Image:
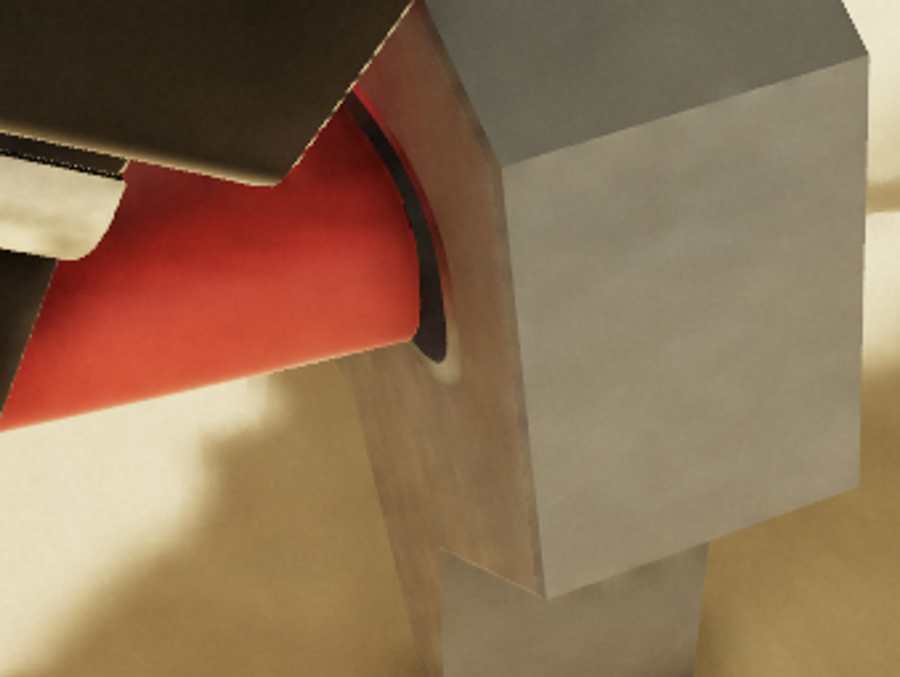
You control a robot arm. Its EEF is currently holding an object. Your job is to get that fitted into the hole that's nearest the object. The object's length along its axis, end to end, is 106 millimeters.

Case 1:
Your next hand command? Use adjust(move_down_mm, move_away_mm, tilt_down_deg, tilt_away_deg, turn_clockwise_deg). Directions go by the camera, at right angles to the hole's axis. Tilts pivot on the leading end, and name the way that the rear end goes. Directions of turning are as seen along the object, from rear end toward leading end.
adjust(0.0, 0.6, 4, 4, 0)
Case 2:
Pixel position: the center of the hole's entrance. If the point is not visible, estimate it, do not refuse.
[354, 181]
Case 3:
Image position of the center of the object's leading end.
[345, 183]
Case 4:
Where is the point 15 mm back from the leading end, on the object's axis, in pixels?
[201, 214]
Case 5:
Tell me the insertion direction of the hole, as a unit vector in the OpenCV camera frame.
[0.91, -0.33, 0.26]
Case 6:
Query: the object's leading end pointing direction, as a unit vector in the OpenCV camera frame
[0.90, -0.27, 0.33]
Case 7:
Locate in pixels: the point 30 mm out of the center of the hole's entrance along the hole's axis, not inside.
[66, 268]
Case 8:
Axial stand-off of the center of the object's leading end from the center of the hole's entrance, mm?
1.1 mm
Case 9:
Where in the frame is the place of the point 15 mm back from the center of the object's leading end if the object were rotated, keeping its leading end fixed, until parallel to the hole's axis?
[203, 226]
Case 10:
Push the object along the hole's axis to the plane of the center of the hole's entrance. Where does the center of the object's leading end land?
[355, 180]
